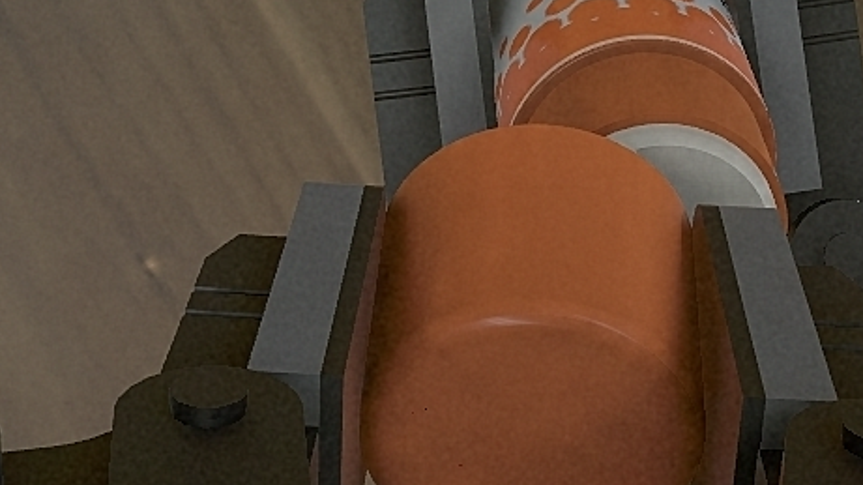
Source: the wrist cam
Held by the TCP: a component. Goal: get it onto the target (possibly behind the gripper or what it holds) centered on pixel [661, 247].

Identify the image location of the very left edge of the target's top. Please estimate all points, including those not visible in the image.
(540, 271)
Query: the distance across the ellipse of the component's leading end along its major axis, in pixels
313 px
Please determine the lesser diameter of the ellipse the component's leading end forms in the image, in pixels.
246 px
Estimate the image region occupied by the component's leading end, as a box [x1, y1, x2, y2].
[381, 123, 693, 370]
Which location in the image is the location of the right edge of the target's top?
(782, 222)
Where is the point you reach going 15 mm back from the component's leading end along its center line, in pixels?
(533, 366)
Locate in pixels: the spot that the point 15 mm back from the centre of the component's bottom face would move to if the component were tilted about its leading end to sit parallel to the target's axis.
(550, 342)
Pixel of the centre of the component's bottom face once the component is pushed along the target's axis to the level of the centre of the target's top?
(530, 207)
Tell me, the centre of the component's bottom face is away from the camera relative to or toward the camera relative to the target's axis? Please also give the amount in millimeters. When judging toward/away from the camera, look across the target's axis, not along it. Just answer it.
Toward, 6.9 mm
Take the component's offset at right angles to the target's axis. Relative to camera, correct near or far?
Far
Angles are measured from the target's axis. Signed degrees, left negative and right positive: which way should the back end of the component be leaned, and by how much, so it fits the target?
+7°
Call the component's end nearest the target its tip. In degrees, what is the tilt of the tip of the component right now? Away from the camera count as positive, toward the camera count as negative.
-8°
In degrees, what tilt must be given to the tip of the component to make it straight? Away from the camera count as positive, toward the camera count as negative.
+8°
